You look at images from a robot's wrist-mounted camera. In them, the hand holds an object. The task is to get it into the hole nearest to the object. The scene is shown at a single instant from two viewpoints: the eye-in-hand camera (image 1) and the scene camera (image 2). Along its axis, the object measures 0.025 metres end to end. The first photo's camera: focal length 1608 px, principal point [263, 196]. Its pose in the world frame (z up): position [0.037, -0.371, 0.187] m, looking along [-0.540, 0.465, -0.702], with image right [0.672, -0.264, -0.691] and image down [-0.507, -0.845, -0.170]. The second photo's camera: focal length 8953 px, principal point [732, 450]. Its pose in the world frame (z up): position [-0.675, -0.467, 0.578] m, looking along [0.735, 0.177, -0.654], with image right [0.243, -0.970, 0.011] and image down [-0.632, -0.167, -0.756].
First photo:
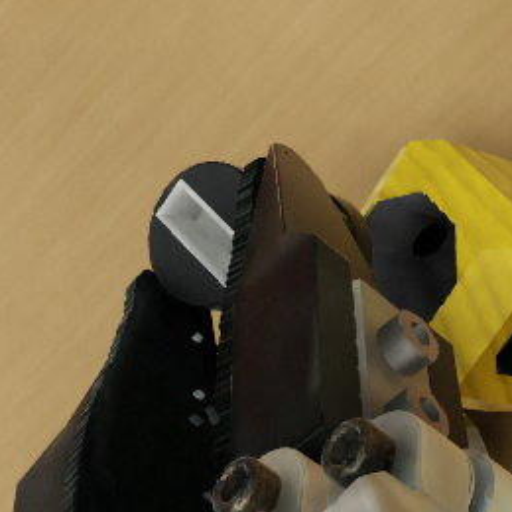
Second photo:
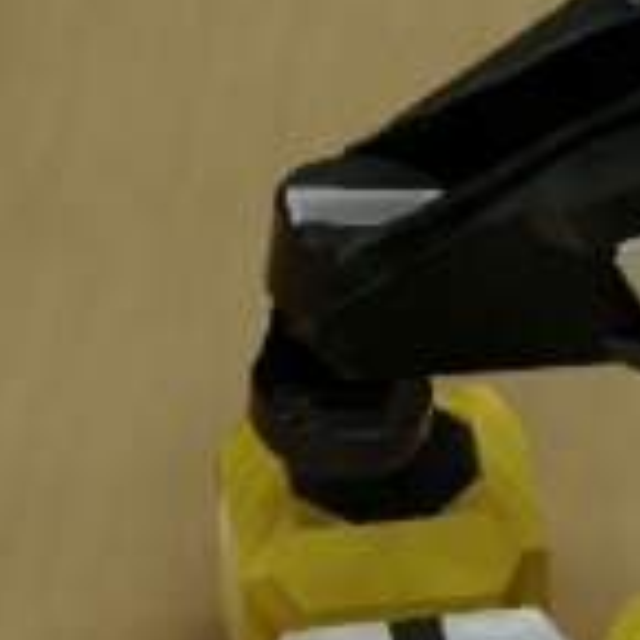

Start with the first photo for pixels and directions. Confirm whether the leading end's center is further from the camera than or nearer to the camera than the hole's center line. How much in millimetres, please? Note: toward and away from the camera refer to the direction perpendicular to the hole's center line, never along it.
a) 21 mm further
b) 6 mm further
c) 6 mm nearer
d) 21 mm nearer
b

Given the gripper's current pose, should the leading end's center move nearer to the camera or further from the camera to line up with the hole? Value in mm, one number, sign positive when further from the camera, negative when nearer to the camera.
-6

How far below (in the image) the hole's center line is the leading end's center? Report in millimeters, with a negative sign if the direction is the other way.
2

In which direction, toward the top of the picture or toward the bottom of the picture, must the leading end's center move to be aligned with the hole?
up

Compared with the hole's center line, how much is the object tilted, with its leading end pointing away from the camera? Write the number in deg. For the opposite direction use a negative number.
10

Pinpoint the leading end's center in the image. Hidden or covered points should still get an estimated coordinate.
[323, 259]

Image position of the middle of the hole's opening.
[399, 263]

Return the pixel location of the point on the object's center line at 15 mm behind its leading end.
[255, 244]

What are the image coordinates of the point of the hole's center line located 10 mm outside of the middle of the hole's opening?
[348, 251]

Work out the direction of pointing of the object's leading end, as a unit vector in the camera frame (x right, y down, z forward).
[0.57, 0.15, 0.81]

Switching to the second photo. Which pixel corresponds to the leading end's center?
[335, 432]

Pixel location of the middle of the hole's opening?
[380, 457]

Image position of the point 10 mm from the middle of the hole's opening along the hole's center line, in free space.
[378, 376]

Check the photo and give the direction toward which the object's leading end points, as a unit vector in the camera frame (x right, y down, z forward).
[-0.14, 0.81, 0.57]

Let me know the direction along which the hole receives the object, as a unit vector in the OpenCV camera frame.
[-0.01, 0.76, 0.65]

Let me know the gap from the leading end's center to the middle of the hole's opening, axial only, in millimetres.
7

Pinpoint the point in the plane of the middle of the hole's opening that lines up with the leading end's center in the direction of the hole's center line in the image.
[336, 492]

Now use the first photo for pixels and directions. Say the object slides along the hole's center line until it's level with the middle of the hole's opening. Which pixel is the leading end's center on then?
[361, 267]
